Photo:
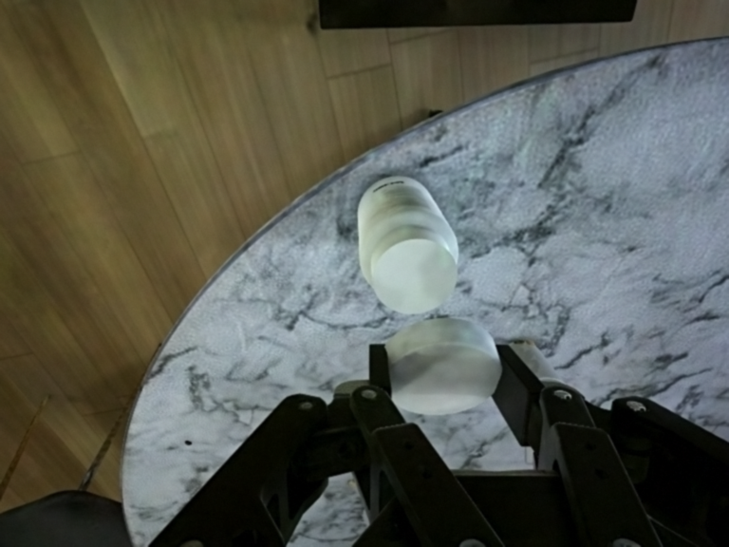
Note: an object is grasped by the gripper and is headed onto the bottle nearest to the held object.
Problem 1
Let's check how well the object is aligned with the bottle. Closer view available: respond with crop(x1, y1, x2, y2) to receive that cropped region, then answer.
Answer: crop(320, 190, 580, 450)
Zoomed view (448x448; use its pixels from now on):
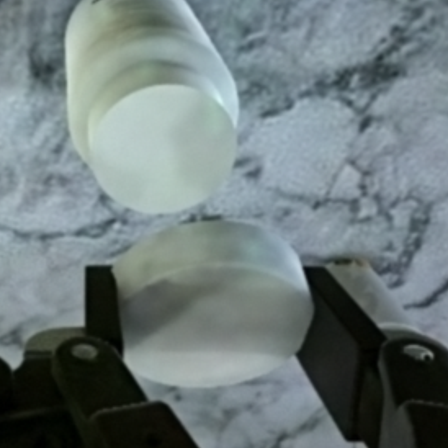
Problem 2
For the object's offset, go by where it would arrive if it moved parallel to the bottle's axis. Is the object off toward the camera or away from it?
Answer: away
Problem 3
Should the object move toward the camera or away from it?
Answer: toward
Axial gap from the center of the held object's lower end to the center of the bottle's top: 36.3 mm
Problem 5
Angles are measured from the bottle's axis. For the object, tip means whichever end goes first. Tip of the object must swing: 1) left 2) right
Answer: 1
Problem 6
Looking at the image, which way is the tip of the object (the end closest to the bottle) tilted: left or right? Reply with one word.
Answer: right
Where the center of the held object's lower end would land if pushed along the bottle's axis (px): (178, 205)
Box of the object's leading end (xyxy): [105, 218, 301, 344]
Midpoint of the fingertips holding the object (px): (199, 299)
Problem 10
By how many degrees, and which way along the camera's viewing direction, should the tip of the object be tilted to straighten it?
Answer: 10° away from the camera
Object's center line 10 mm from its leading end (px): (209, 322)
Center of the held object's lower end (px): (202, 287)
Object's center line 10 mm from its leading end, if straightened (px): (211, 316)
